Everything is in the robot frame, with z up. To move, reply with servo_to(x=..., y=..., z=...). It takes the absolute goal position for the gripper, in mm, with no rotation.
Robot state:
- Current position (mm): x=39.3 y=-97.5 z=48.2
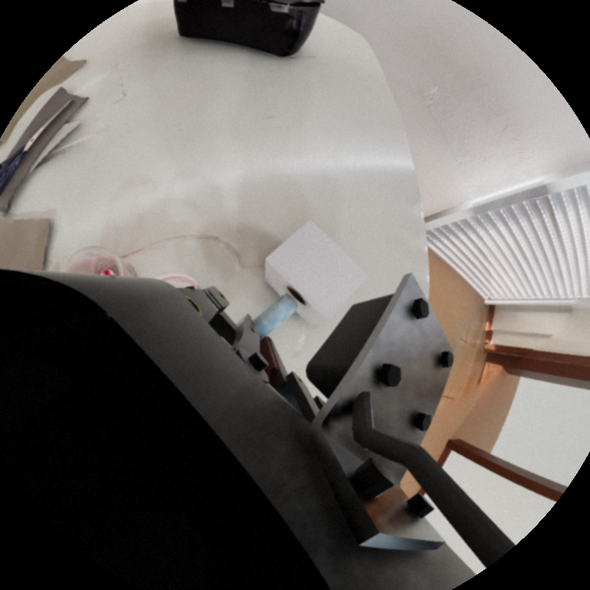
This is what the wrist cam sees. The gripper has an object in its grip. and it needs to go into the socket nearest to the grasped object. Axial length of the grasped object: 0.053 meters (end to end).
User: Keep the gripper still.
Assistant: servo_to(x=39.3, y=-97.5, z=48.2)
